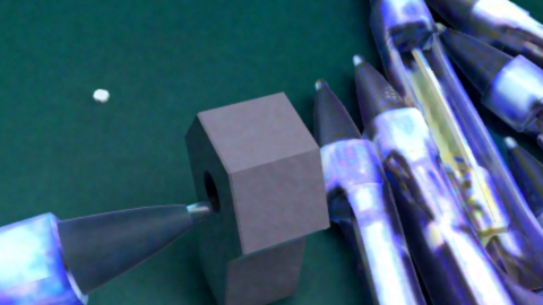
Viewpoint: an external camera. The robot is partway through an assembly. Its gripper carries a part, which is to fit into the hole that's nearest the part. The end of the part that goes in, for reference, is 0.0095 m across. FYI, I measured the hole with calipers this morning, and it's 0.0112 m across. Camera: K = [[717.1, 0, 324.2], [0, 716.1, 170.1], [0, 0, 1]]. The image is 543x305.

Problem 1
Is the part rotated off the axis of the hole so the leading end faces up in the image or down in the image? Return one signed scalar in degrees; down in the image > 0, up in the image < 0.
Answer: -5
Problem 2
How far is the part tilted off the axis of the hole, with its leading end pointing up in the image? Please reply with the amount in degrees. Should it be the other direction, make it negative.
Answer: 5
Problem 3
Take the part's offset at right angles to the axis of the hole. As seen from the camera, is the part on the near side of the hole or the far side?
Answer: near
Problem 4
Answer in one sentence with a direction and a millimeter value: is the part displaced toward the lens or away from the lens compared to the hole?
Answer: It is displaced 6.8 mm toward the lens.
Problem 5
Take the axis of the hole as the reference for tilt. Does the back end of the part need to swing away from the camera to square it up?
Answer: No
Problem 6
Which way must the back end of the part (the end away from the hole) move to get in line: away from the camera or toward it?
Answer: Toward it
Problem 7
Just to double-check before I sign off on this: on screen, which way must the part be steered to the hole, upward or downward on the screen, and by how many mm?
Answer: Upward, 3.5 mm
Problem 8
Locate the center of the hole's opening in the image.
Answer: [211, 191]
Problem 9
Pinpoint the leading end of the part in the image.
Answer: [212, 207]
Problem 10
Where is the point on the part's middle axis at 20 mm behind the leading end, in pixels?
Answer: [129, 239]
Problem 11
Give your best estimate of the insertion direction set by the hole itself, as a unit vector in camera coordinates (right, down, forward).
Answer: [0.89, -0.26, 0.38]
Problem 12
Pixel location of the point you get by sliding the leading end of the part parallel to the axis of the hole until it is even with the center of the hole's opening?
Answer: [222, 203]
